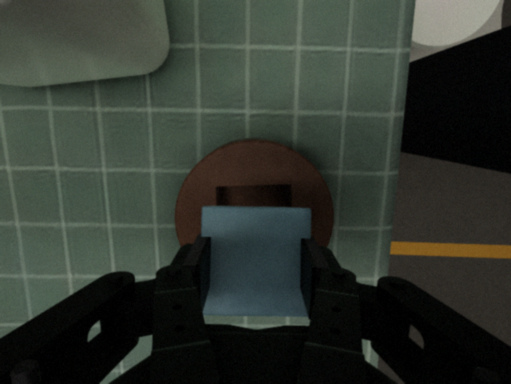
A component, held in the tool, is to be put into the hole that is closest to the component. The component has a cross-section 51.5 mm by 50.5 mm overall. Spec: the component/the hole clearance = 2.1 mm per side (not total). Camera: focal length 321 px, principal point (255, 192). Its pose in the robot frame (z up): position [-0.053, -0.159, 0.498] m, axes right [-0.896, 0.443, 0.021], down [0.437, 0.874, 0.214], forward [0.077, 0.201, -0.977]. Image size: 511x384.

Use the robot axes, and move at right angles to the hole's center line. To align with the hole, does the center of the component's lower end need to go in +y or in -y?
-y
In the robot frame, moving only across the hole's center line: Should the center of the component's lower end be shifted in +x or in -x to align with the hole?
-x
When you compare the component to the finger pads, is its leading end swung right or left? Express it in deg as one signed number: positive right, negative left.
0
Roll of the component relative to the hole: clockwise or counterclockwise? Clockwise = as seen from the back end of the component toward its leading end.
clockwise
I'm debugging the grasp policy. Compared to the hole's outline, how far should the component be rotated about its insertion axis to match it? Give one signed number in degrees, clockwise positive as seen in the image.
-3°
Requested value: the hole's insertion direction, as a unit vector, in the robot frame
[0.00, 0.00, -1.00]
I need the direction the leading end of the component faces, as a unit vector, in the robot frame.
[0.10, 0.23, -0.97]
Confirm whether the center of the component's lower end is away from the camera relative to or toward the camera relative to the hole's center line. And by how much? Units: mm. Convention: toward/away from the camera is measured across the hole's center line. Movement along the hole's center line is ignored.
away, 3 mm
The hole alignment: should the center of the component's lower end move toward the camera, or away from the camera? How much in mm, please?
toward, 3 mm
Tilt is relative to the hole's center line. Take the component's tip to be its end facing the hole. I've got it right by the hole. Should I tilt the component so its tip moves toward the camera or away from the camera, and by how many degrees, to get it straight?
Tip toward the camera, 15°
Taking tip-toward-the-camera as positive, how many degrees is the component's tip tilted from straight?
-15 degrees
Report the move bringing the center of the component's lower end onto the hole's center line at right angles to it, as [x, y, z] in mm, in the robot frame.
[-2.2, -2.8, 0.0]
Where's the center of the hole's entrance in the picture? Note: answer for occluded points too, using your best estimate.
(254, 221)
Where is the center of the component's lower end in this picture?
(254, 247)
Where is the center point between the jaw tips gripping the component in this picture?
(255, 257)
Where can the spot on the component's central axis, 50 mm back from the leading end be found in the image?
(255, 260)
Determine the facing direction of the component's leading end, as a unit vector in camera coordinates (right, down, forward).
[-0.01, 0.04, 1.00]
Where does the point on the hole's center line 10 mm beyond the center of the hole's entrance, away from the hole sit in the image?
(255, 225)
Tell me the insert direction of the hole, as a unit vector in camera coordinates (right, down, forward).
[-0.02, -0.21, 0.98]
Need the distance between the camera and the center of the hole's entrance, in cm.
24.2 cm
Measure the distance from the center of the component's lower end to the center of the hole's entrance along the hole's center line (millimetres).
43 mm
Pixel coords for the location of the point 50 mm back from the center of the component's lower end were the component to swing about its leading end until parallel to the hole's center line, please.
(256, 287)
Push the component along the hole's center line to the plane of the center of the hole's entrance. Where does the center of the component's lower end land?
(253, 225)
